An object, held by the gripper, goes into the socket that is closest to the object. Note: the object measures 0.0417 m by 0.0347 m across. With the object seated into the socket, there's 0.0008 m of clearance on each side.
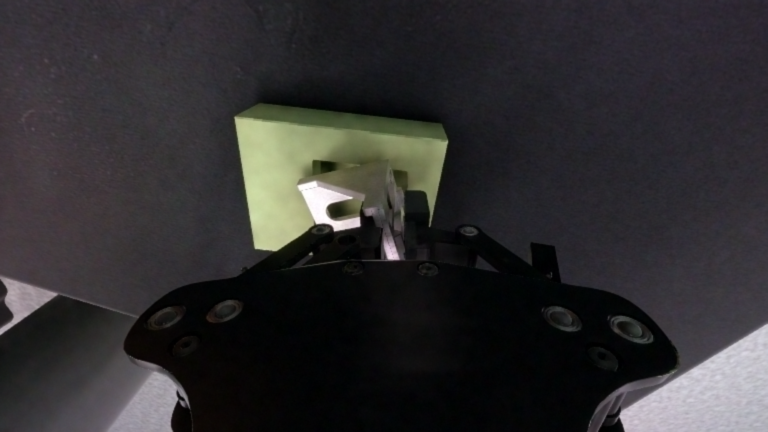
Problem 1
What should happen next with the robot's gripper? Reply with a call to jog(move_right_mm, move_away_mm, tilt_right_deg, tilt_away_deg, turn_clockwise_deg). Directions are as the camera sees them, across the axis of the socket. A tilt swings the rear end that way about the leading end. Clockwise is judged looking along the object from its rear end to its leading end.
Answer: jog(1.4, 1.4, 0, 0, 21)

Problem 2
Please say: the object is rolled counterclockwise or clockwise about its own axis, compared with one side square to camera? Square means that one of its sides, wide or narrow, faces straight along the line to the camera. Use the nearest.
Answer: Counterclockwise

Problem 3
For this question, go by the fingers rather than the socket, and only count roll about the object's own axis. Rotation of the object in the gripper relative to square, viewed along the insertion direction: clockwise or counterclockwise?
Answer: Counterclockwise

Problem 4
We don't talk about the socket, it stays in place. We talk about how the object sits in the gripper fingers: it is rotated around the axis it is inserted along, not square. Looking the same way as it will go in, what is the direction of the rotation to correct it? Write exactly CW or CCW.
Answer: CW

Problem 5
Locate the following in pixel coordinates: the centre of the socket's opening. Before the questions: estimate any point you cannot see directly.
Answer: (360, 202)

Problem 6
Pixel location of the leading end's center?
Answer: (357, 200)

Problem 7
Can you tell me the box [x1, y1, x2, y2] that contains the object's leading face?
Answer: [317, 184, 398, 216]

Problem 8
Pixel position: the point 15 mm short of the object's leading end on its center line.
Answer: (352, 218)

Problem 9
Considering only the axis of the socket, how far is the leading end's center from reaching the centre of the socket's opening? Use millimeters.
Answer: 2.0 mm

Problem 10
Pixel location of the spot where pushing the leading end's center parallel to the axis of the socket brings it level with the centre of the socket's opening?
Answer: (357, 198)

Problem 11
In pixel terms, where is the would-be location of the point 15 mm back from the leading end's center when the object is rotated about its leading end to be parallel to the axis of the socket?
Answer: (352, 218)

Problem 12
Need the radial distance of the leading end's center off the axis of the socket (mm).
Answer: 2.0
